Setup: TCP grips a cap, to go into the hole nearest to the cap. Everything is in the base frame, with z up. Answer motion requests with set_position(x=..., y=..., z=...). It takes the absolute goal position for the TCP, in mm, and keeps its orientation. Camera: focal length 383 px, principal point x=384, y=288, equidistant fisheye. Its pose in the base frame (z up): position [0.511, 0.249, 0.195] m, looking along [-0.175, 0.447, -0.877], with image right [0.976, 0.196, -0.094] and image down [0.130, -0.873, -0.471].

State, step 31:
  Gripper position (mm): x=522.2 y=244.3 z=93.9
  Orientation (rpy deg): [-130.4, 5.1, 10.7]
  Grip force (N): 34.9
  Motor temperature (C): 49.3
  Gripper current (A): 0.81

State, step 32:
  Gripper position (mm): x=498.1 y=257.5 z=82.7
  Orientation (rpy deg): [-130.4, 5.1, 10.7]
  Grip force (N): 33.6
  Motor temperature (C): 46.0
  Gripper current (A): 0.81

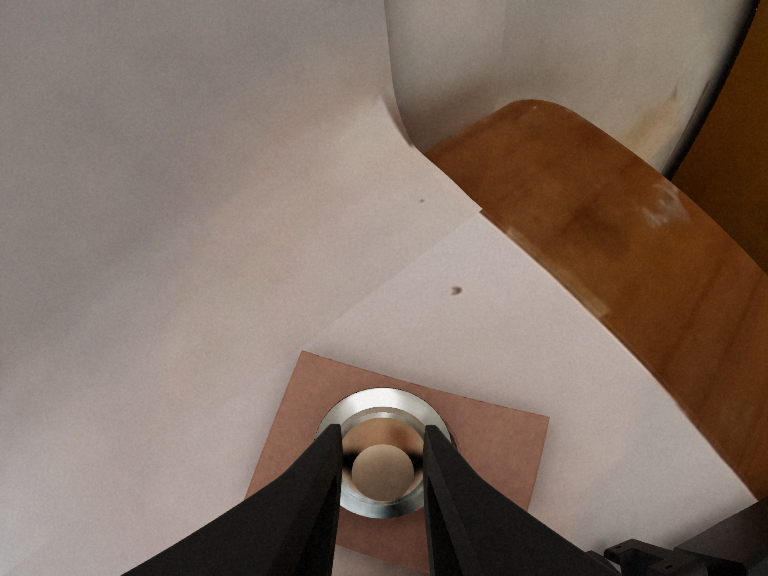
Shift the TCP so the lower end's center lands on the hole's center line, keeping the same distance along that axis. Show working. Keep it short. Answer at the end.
Now at x=498.1 y=257.5 z=82.7
Move by x=6.1 y=1.6 z=0.0
x: 498.1 + 6.1 = 504.2
y: 257.5 + 1.6 = 259.1
z: 82.7 + 0.0 = 82.7
=> set_position(x=504.2, y=259.1, z=82.7)
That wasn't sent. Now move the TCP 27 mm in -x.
set_position(x=471.1, y=257.5, z=82.7)
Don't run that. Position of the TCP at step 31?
x=522.2 y=244.3 z=93.9
